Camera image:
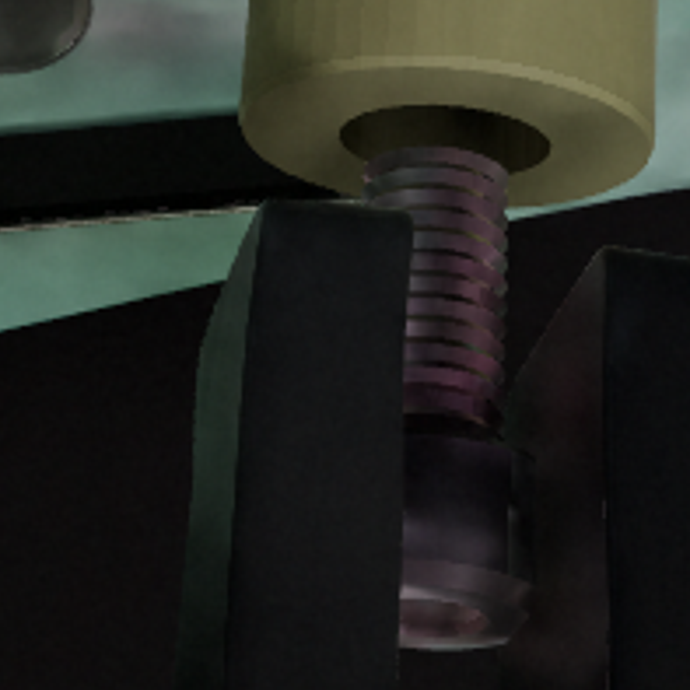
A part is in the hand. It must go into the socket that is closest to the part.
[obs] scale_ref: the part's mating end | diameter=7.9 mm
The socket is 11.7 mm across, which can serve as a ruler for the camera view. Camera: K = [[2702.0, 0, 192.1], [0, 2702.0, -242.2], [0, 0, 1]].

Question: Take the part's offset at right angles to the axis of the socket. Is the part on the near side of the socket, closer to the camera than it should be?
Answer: Yes

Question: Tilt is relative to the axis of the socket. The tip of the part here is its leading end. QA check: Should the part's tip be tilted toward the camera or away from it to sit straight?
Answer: The tip should be tilted 5.1° toward the camera.

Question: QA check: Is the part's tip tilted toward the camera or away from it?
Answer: The tip is tilted 5.1° away from the camera.

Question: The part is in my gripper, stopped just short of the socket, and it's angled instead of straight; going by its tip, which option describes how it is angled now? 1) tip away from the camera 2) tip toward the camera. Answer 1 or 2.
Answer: 1
